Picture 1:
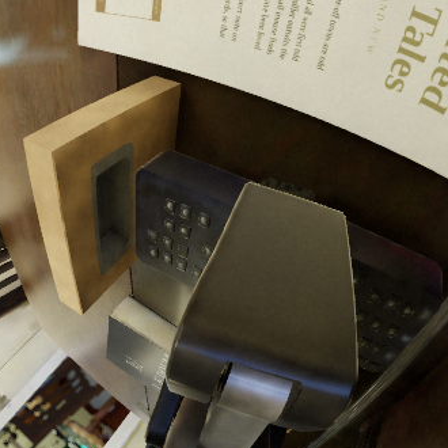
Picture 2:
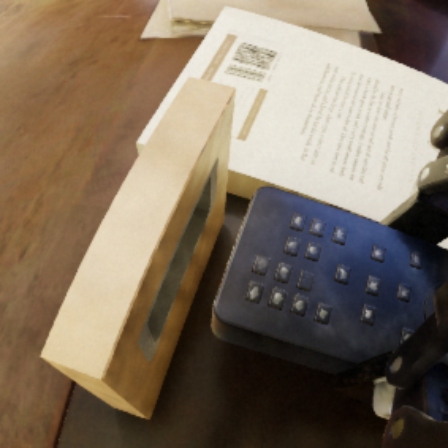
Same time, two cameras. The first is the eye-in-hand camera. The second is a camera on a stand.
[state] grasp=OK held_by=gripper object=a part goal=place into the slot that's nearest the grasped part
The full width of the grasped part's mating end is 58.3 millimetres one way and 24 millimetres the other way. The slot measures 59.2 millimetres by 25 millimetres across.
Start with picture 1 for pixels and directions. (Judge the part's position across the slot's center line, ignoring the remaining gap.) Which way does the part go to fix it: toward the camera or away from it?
Away from the camera, 2.4 mm.
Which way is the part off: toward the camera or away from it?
Toward the camera, 2.4 mm.
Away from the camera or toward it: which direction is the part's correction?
Away from the camera.
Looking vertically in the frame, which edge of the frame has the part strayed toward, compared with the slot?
The top edge
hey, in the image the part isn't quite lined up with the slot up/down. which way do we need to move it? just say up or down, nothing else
down
